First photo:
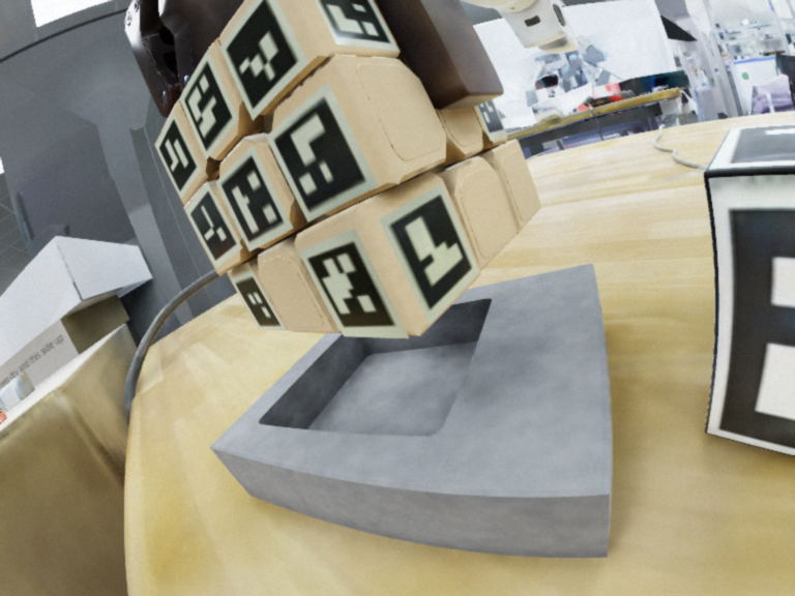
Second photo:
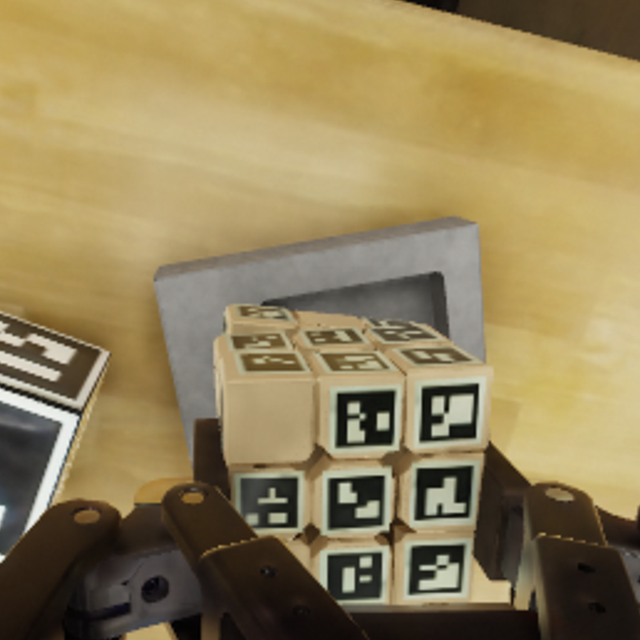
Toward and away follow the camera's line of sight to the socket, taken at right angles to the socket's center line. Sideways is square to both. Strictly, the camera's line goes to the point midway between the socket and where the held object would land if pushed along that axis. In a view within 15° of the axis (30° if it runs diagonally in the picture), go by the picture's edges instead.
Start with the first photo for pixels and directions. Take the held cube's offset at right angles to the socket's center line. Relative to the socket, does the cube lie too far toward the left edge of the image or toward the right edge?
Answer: It lies too far toward the right edge.
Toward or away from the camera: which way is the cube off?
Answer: Toward the camera
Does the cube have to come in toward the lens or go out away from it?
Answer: out
